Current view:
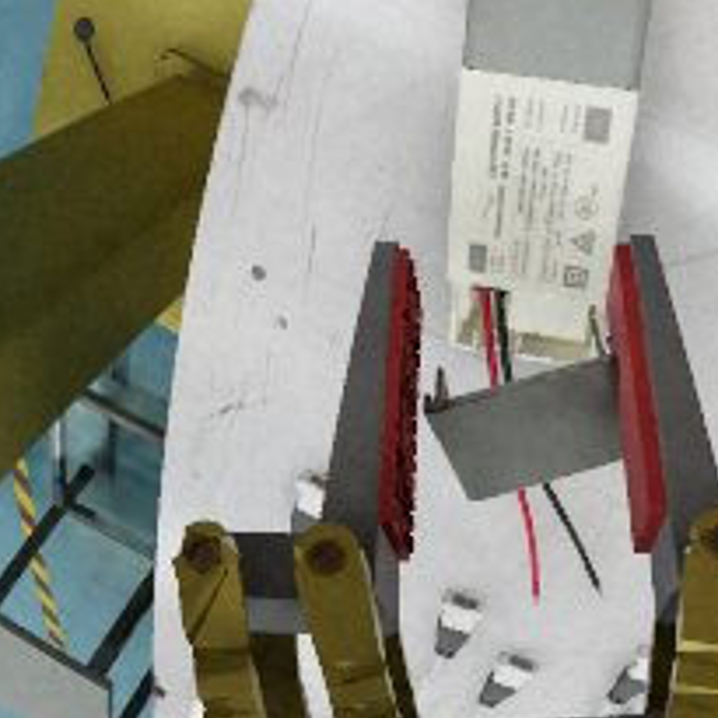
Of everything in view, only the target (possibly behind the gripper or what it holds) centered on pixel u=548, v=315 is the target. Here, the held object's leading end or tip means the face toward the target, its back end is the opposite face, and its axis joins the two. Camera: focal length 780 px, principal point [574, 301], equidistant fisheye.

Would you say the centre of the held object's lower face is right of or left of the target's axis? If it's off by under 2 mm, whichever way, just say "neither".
neither
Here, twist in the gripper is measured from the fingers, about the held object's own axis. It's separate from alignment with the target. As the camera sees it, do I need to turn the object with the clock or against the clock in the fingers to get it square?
with
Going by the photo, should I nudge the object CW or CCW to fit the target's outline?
Nudge it 23.8° CW.
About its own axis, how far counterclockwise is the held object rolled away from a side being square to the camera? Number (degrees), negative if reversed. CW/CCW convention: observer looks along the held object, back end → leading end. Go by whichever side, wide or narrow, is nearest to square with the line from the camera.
16.2
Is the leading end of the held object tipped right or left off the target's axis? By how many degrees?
left, 9.3 deg
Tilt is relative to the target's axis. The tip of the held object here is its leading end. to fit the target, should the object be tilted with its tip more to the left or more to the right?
right
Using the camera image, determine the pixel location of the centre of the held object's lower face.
[531, 384]
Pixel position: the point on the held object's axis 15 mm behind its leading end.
[534, 424]
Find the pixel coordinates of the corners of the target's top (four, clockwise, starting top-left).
[510, 286], [591, 298], [585, 342], [507, 331]
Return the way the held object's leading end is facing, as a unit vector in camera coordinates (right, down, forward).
[-0.08, -0.45, 0.89]
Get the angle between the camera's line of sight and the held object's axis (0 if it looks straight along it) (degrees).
32.9 deg
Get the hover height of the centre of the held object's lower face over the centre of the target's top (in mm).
31 mm
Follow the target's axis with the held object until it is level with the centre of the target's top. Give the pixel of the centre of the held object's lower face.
[549, 315]
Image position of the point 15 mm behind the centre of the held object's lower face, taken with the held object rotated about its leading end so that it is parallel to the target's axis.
[521, 426]
